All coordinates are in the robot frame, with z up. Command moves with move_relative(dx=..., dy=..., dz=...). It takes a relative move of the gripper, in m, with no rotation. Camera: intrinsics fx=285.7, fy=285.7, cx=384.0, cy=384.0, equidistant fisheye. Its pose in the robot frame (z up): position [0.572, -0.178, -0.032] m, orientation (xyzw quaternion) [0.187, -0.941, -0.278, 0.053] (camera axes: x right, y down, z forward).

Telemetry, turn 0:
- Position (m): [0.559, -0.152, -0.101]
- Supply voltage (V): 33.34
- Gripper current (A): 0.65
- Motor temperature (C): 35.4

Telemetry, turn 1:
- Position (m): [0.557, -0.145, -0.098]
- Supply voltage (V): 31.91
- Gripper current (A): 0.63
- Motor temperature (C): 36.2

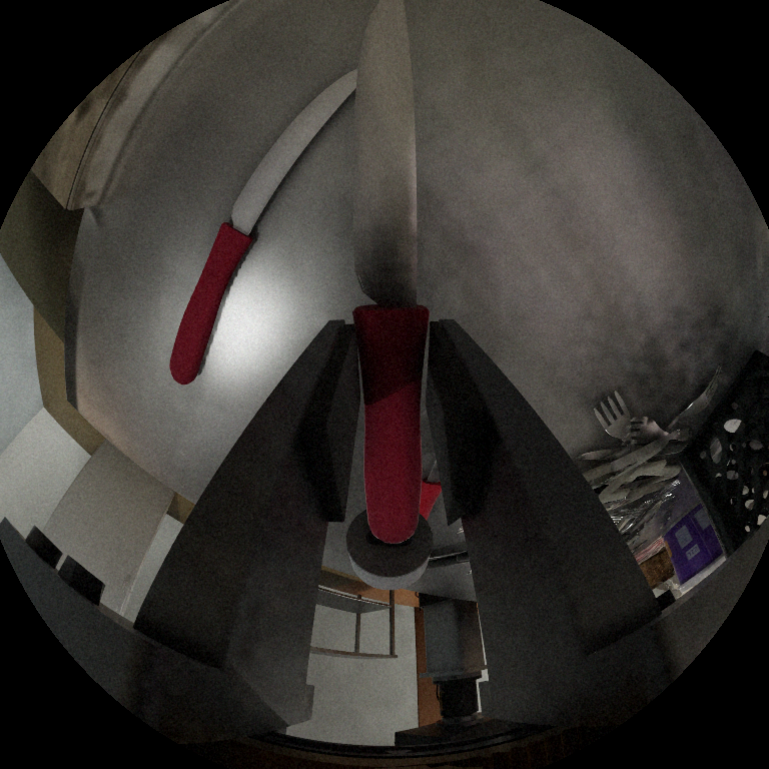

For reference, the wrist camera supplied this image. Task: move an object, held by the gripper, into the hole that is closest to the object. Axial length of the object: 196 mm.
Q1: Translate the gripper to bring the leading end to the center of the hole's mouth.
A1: move_relative(dx=0.000, dy=0.005, dz=-0.003)
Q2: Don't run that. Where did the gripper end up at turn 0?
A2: [0.559, -0.152, -0.101]
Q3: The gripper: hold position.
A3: move_relative(dx=0.000, dy=0.000, dz=0.000)
